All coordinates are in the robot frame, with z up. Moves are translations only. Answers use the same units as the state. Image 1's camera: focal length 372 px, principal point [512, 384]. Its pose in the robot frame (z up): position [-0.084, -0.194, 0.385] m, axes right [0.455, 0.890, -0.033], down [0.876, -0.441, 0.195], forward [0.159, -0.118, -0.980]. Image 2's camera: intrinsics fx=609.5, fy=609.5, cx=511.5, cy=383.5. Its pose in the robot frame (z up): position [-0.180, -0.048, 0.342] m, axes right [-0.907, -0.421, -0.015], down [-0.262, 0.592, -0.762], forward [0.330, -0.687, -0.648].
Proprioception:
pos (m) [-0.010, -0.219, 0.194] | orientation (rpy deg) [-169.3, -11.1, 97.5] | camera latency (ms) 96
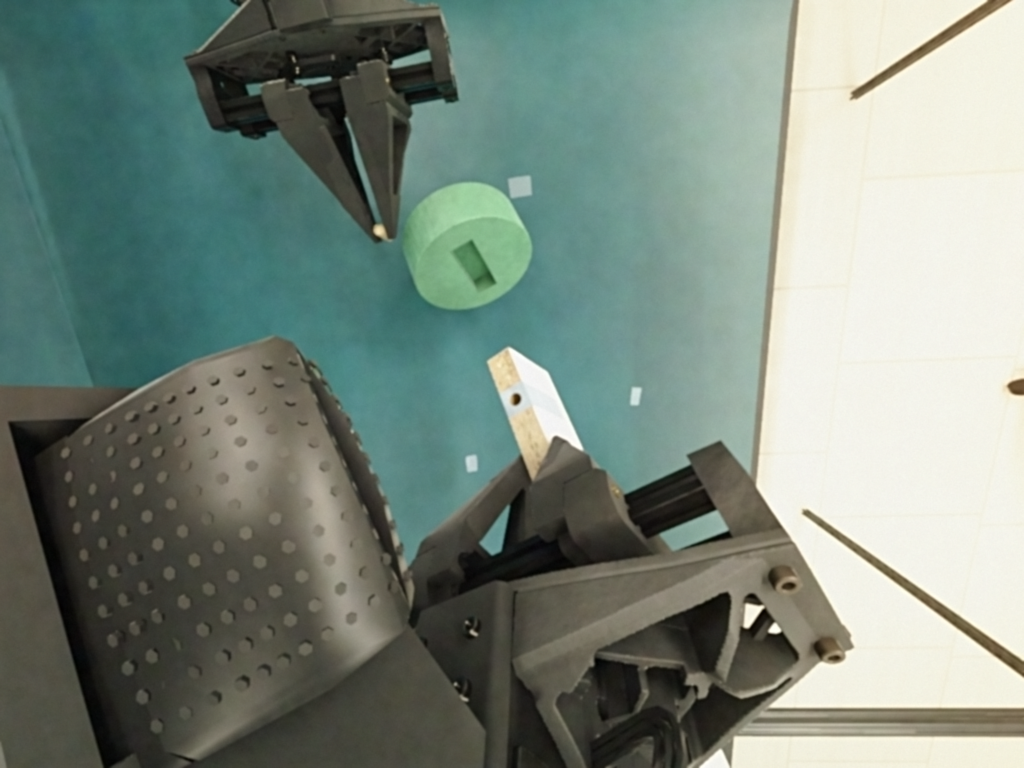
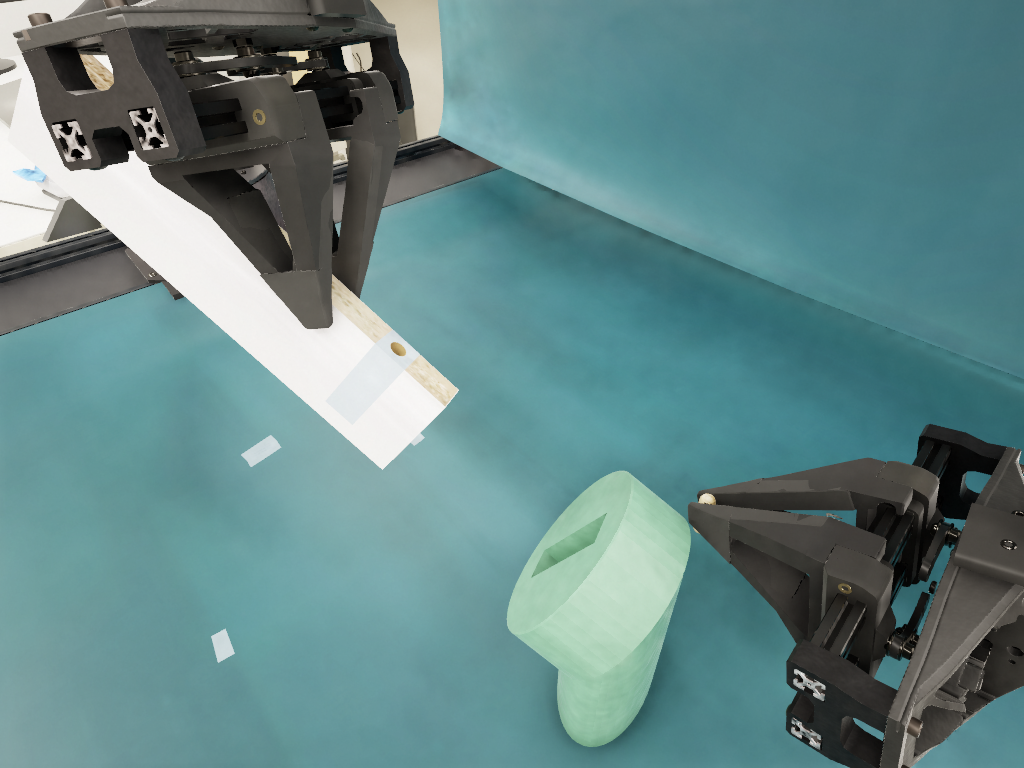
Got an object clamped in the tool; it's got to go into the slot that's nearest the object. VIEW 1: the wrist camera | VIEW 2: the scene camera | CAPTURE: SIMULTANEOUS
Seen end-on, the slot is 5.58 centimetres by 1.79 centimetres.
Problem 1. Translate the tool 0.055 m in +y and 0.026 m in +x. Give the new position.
[0.016, -0.164, 0.194]

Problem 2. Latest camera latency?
96 ms
